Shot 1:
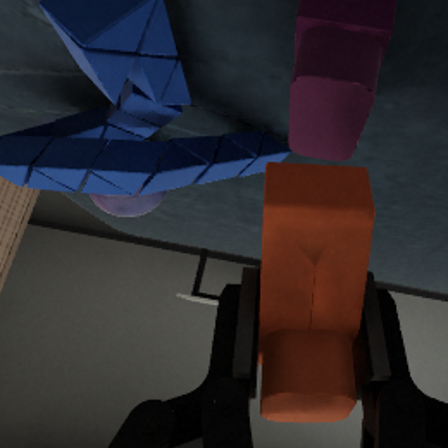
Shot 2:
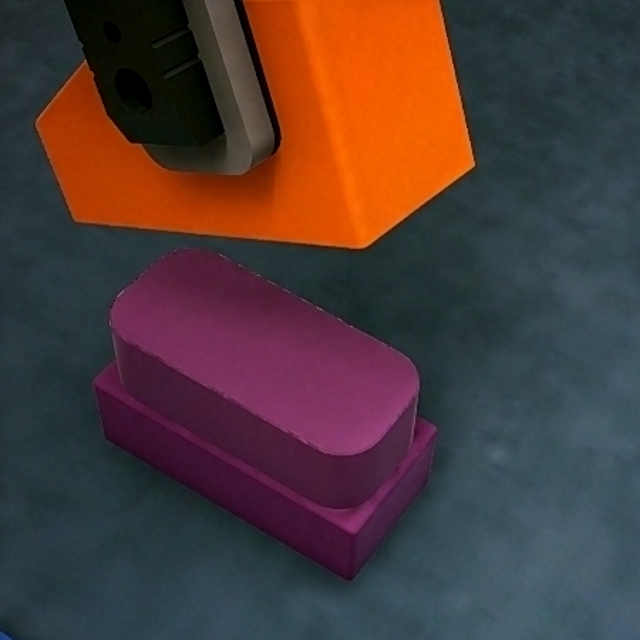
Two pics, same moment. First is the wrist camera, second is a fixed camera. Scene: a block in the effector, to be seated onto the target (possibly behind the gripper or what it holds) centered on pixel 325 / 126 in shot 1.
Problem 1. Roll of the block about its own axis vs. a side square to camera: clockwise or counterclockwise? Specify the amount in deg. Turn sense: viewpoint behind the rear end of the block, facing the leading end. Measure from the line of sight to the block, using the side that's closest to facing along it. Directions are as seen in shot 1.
Clockwise, 7°
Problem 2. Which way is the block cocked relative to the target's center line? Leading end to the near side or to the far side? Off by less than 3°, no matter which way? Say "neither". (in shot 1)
Far side
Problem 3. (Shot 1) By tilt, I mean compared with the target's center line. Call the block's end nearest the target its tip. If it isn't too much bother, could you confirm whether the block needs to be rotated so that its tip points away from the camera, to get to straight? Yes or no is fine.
No
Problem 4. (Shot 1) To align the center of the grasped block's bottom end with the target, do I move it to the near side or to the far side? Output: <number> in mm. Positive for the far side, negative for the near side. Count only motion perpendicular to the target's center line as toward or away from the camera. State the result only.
-2
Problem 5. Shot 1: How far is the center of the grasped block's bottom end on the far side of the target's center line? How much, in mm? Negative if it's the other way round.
2
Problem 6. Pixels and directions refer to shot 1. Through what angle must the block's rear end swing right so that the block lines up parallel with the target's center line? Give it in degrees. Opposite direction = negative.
-9
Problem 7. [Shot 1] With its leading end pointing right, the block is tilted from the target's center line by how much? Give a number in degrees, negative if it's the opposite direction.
-9
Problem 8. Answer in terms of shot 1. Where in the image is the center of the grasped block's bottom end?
(307, 230)
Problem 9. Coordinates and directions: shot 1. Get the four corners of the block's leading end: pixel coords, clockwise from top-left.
(265, 160), (368, 165), (336, 280), (262, 277)
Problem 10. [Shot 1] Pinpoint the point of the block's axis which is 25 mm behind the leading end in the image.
(308, 290)
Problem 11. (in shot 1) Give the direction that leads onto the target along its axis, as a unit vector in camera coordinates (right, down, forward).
[0.17, -0.95, 0.25]
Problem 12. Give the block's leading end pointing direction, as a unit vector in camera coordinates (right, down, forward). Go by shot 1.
[0.00, -0.76, 0.65]
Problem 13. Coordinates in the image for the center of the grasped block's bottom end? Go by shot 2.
(270, 195)
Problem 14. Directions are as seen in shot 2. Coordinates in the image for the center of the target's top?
(265, 345)
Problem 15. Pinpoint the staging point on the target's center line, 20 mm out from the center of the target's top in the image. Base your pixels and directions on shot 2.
(263, 274)
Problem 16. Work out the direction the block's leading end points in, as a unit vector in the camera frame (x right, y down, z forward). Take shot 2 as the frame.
[0.17, 0.83, 0.53]
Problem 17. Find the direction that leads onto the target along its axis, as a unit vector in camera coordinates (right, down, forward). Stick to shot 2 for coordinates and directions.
[-0.16, 0.59, 0.79]
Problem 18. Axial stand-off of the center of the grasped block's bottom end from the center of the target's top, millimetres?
41 mm
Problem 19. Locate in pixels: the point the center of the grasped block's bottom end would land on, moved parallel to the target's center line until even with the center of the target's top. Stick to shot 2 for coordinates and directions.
(273, 350)
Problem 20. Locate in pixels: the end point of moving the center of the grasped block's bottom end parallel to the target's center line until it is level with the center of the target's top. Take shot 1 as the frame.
(324, 129)
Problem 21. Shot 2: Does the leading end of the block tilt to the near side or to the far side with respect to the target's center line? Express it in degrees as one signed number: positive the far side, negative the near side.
-24
